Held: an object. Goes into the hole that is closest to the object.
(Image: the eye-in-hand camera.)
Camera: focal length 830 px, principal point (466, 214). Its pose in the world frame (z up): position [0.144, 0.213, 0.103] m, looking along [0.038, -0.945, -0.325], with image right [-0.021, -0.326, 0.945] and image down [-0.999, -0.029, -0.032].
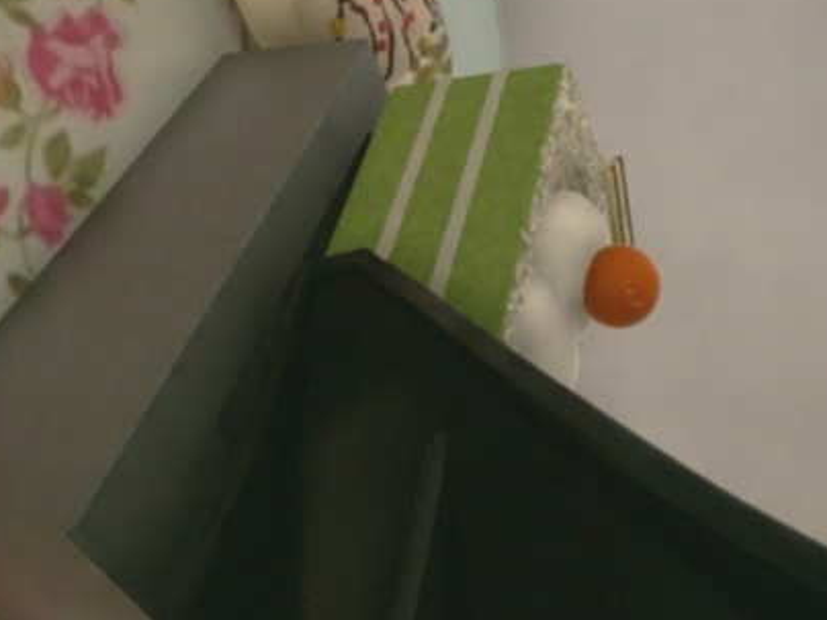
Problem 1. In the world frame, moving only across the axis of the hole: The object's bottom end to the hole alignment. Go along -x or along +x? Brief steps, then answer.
Move down in the image ≈ 6.1 mm, along [-1.00, 0.07, 0.00]
Move farther from the camera ≈ 3.4 mm, along [-0.07, -1.00, 0.00]
x: 6.1 × -1.0 + 3.4 × -0.07 = -6.3 mm
=> -x
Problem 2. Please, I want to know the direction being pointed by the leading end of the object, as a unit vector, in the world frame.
[-0.01, -0.10, -1.00]
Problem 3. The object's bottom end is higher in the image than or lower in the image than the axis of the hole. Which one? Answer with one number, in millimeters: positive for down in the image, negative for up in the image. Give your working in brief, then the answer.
Leading end at (373, 280), hole at (338, 316)
Gap along the axis ≈ 8.1 mm
Pushed straight in, it lands at (329, 280)
Its miss has a component of 36.6 px up in the image
Scale that way ≈ 5.98 px/mm
Offset = 36.6 / 5.98 = 6.1 mm
=> -6.1
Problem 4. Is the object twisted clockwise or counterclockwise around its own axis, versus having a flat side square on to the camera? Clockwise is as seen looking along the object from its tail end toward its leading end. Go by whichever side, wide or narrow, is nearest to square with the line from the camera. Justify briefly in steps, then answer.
Across its leading end, its midline runs from (308, 463) to (423, 139)
Square to the camera, that would run from (374, 476) to (373, 90)
So it's rolled about 35° clockwise
=> Clockwise
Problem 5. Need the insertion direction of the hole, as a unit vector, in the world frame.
[0.00, 0.00, -1.00]
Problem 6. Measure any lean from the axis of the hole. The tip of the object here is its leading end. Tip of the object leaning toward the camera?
No
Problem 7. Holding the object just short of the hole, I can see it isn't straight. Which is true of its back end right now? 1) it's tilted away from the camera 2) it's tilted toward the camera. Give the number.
2
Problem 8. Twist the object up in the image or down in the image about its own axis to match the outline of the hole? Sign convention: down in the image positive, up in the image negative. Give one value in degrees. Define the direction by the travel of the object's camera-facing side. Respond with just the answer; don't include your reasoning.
-10
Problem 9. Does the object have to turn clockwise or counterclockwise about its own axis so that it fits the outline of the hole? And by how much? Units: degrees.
10° clockwise
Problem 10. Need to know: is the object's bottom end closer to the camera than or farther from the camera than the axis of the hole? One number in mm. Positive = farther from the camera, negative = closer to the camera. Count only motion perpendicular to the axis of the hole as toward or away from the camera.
-3.4
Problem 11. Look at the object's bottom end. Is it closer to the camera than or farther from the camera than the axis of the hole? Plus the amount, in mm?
3.4 mm closer
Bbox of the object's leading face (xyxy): [256, 83, 450, 501]
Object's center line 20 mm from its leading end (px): (486, 278)
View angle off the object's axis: 59°
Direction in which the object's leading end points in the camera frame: [-0.91, 0.04, 0.41]
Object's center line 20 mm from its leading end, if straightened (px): (490, 279)
